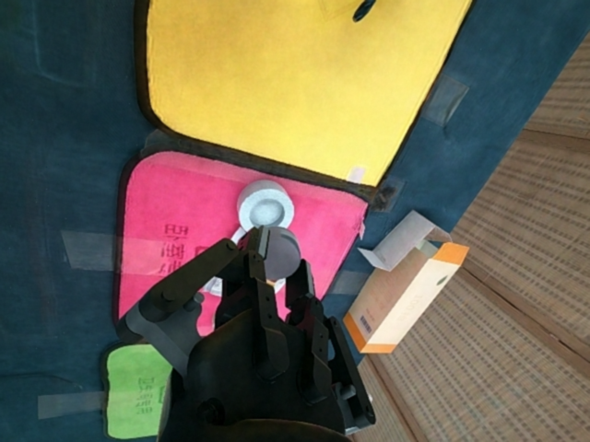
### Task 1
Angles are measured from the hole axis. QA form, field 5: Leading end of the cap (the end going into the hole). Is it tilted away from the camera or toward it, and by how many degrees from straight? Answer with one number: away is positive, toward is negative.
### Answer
9°
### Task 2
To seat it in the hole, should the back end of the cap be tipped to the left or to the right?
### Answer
right
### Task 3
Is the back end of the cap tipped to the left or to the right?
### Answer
left
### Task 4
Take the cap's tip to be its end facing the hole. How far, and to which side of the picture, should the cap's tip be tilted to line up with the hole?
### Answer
8° to the left
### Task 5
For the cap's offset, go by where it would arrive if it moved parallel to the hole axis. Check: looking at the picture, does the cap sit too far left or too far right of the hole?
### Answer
Too far left
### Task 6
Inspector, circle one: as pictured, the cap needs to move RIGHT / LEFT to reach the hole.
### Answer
Right
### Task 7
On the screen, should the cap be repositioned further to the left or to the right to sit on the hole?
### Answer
It should be repositioned further to the right.
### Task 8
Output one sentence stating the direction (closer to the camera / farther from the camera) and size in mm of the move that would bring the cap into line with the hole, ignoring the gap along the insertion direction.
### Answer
Move it 13 mm farther from the camera.
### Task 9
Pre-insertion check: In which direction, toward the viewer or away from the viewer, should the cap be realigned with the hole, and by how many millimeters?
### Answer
Away from the viewer, 13 mm
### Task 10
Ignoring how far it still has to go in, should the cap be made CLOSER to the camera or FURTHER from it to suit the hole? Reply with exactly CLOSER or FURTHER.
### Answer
FURTHER
